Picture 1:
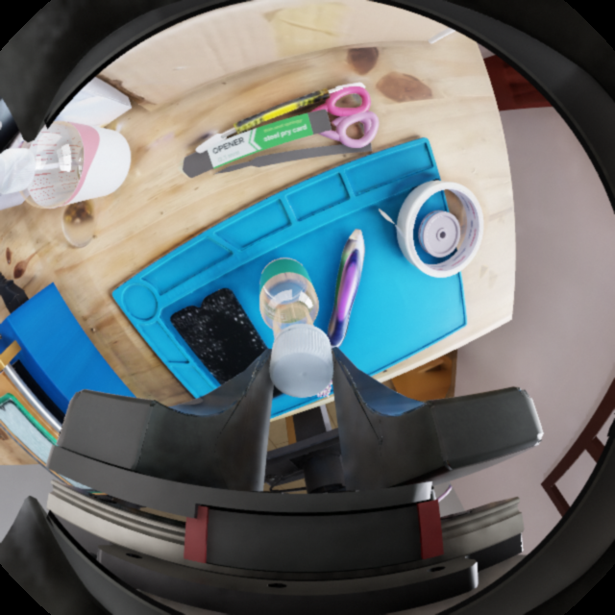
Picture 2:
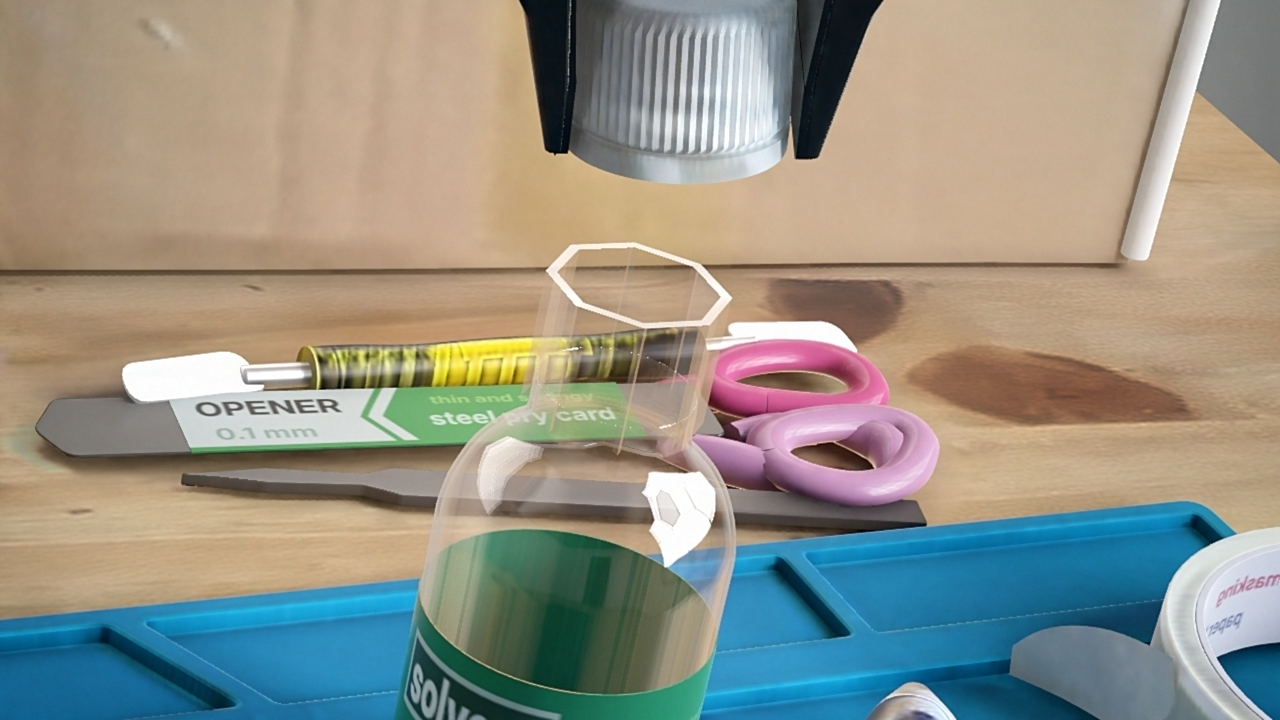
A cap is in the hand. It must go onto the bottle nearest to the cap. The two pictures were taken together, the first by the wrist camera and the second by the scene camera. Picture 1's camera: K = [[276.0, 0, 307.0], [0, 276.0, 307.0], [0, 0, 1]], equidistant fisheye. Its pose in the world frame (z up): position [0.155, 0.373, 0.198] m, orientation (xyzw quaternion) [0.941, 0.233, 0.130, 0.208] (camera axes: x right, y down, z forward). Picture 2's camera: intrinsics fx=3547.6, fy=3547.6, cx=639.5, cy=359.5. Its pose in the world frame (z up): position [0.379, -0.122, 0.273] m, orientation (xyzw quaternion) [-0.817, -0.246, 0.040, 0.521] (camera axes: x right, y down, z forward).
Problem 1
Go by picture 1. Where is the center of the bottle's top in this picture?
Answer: (295, 336)

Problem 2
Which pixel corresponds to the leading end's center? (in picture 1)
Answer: (301, 348)

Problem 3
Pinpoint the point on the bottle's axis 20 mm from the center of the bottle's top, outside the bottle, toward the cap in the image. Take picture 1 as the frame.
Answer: (299, 355)

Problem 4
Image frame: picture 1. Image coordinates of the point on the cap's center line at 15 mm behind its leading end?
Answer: (301, 365)

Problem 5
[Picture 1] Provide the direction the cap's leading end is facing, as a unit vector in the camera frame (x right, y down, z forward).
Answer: [-0.01, -0.43, 0.90]

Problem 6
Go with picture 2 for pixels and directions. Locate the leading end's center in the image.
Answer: (674, 138)

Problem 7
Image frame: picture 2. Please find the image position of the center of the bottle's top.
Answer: (639, 284)

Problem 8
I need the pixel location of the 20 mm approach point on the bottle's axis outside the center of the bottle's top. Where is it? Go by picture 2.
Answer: (666, 157)

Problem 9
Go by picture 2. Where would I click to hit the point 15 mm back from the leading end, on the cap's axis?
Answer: (680, 38)

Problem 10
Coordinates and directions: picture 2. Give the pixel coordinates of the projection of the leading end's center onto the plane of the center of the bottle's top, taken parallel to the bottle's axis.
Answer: (646, 269)

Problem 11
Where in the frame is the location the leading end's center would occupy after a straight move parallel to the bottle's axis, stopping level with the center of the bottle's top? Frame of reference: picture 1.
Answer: (297, 329)

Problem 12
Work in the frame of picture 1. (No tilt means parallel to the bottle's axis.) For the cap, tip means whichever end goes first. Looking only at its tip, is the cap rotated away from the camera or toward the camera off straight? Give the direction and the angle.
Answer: Away from the camera, 3°

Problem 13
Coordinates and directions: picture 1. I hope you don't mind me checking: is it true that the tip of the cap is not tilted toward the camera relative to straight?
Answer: Yes

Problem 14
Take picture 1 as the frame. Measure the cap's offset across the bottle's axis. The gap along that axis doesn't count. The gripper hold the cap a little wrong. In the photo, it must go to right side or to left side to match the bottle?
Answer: Left side

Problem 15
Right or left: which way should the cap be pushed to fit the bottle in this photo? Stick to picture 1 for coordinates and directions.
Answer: It should be pushed to the left.

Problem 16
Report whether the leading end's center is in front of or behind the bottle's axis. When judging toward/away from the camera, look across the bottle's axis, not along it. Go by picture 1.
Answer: In front

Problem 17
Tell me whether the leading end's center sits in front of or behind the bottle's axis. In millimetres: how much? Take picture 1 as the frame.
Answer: 4.7 mm in front

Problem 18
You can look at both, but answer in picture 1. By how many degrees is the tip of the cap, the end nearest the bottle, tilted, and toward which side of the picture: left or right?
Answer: 8° to the right

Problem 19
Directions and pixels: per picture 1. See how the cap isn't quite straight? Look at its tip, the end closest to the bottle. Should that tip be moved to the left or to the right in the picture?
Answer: Left
